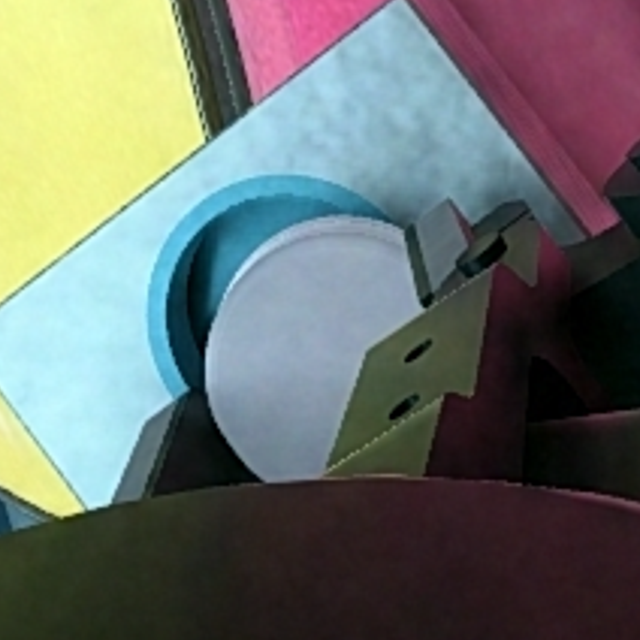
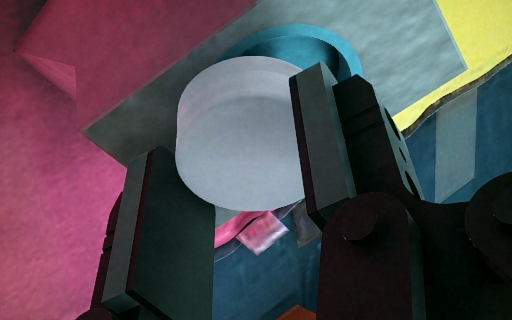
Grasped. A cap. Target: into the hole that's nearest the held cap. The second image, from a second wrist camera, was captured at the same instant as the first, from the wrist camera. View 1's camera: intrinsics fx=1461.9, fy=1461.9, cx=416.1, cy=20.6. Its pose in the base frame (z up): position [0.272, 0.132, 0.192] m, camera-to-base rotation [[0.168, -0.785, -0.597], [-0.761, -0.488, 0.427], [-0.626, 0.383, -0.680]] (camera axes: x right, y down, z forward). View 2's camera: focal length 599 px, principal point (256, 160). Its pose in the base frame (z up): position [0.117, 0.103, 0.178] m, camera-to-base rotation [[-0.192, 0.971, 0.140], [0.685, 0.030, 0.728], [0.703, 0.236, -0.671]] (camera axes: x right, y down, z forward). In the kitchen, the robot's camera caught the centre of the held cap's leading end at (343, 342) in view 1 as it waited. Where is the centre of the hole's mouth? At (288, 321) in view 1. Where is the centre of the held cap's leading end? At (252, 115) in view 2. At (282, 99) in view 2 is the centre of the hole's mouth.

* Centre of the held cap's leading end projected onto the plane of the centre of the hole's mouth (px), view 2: (246, 99)
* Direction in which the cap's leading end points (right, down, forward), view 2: [-0.04, -0.73, 0.69]
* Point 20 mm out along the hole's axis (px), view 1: (247, 366)
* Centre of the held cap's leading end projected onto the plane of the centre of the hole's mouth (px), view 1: (352, 330)
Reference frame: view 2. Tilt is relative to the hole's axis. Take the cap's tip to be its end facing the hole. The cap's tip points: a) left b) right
b
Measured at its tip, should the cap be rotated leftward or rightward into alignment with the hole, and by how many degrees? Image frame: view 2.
Leftward, 12°
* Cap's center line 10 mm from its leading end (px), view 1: (341, 360)
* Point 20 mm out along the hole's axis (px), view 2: (307, 157)
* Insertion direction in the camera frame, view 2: [-0.23, -0.67, 0.70]
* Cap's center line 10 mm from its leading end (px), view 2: (253, 147)
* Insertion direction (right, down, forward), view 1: [0.16, -0.07, 0.98]
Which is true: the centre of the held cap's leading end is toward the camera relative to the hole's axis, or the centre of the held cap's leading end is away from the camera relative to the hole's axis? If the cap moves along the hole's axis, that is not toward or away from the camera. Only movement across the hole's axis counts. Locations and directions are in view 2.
Toward
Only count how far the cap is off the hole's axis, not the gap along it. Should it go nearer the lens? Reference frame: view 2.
No
